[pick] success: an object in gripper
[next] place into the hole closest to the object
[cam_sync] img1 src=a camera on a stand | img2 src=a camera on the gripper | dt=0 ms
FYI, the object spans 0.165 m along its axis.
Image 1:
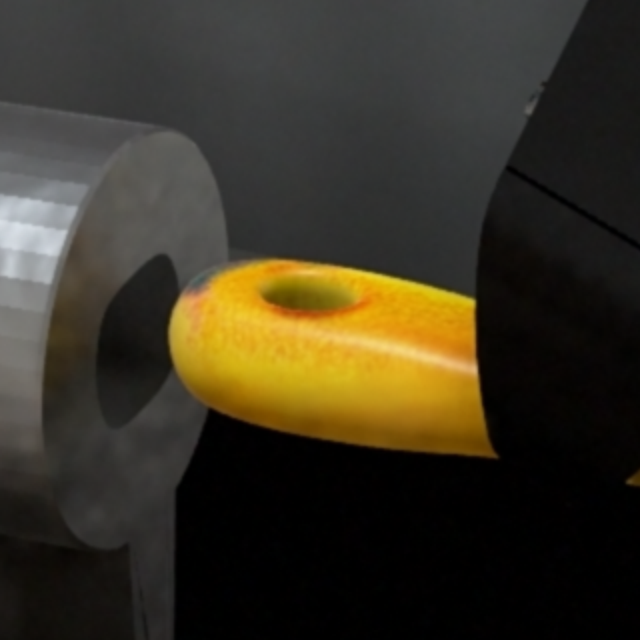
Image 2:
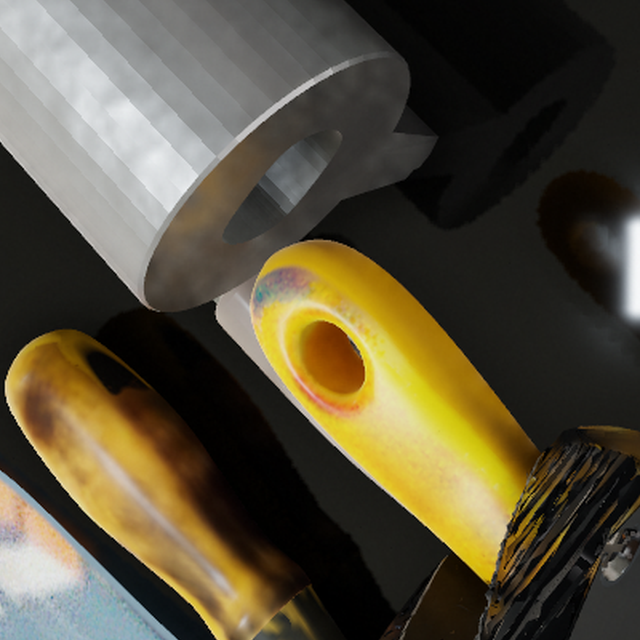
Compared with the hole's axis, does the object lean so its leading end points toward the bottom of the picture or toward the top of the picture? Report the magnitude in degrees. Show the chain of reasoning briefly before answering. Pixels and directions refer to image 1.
Leading end at [172, 322]
30 mm back along its center line: [431, 372]
If it were straight, that would be at [433, 367]
The difference has a component of 4.8 px toward the bottom of the picture
At about 9.63 px/mm, that's 4.8 / 9.63 = 0.5 mm
Its rear end leans asin(0.5 / 30) = 1° that way, so its leading end points toward the top of the picture
So: up, 1 deg
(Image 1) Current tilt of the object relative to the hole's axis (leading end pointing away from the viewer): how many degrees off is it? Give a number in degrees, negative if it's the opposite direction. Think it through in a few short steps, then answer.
If it were straight, the object would be seen about 66° from end-on
It's seen about 66° from end-on
Its rear end leans 66 - 66 = 0°
So: 0
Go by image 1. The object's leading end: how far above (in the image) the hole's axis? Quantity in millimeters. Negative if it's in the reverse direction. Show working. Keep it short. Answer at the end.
Leading end at [172, 322], hole at [139, 341]
Gap along the axis ≈ 6.8 mm
Pushed straight in, it lands at [115, 312]
Its miss has a component of 24.3 px toward the top of the picture
Scale that way ≈ 9.23 px/mm
Offset = 24.3 / 9.23 = 2.6 mm
So: 2.6
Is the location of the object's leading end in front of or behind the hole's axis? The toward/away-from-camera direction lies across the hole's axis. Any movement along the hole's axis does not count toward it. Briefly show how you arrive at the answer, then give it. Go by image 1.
Image 1: leading end at [172, 322], hole at [139, 341]
Image 2: leading end at [271, 256], hole at [283, 187]
Let g be the gap along the axis, d the offset away from image 1's camera, and s the offset downward in image 1
s ≈ -2.6 mm
In image 1 it looks 3.2 mm out along the axis: 0.91 g + 0.41 d = 3.2
In image 2 it looks -7.1 mm across the axis (right is positive): 1.0 d - 0.07 s = -7.1
Solving: g = 6.8 mm, d = -7.3 mm
So: in front
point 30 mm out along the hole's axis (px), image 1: [393, 386]
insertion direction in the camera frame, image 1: [-0.88, -0.16, 0.44]
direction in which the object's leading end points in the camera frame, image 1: [-0.88, -0.17, 0.45]
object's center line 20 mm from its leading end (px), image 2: [375, 369]
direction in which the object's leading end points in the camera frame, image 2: [-0.68, -0.68, 0.29]
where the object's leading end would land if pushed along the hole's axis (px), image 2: [237, 219]
